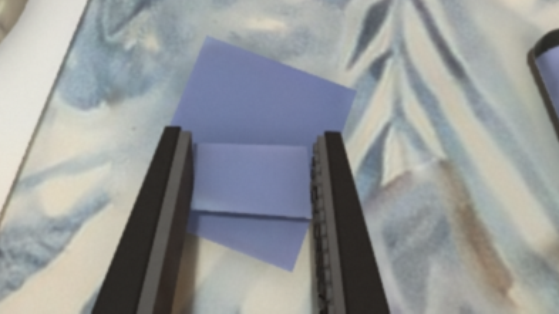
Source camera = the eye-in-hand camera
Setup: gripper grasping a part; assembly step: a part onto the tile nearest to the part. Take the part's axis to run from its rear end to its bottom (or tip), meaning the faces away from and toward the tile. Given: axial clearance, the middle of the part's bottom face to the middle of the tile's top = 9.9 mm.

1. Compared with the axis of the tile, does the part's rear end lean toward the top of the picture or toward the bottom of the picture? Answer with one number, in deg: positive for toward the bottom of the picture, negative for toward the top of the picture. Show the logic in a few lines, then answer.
Bottom at [252, 180]
10 mm back along its center line: [252, 176]
If it were straight, that would be at [252, 175]
The difference has a component of 0.8 px toward the bottom of the picture
At about 3.6 px/mm, that's 0.8 / 3.6 = 0.2 mm
Its rear end leans asin(0.2 / 10) = 1° that way, so its bottom points toward the top of the picture
Answer: 1
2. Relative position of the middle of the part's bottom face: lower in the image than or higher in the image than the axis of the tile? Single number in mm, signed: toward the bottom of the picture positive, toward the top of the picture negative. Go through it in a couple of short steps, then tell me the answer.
Bottom at [252, 180], tile at [249, 146]
Gap along the axis ≈ 9.9 mm
Pushed straight on, it lands at [253, 185]
Its miss has a component of 39.2 px toward the bottom of the picture
Scale that way ≈ 3.14 px/mm
Offset = 39.2 / 3.14 = 12.5 mm
Answer: 12.5
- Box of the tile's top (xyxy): [132, 35, 358, 276]
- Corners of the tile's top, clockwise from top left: [206, 35], [358, 84], [299, 276], [132, 211]
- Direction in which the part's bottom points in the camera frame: [0.04, 0.33, 0.94]
